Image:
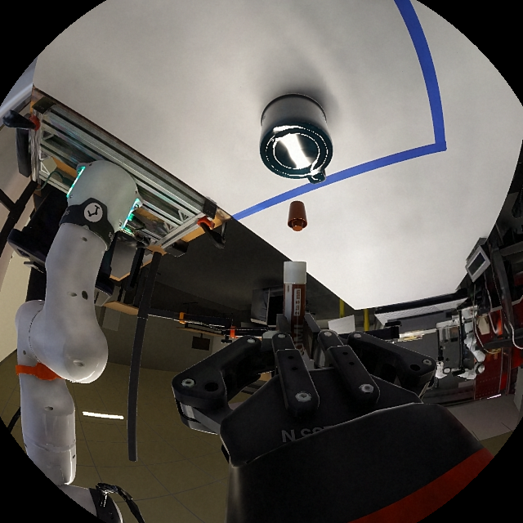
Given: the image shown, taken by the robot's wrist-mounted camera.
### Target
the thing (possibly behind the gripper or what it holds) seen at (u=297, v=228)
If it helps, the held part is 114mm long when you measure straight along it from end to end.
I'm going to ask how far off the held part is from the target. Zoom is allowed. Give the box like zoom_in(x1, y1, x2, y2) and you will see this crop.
zoom_in(240, 200, 350, 310)
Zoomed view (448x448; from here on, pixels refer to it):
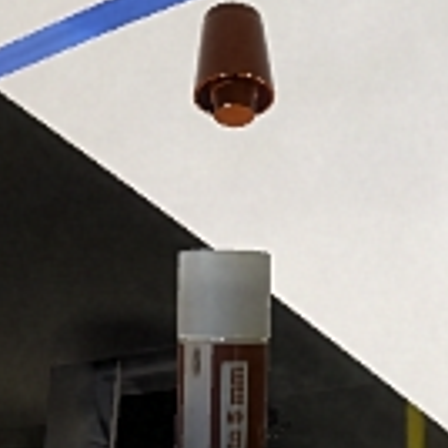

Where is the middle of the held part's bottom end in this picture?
(225, 252)

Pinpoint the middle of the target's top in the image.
(234, 116)

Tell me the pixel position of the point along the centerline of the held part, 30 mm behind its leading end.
(221, 407)

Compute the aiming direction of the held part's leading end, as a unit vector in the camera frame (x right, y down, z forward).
[0.02, -1.00, 0.07]

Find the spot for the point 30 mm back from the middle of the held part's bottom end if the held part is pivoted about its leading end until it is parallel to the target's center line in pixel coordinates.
(222, 403)

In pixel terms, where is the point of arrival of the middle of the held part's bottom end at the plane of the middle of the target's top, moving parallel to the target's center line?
(224, 93)

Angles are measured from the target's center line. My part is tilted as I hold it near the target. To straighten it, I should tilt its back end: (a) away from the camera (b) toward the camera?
b

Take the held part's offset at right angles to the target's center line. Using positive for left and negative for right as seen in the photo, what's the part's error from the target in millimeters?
+2 mm

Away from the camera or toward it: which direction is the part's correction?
Away from the camera.

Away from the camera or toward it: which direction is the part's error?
Toward the camera.
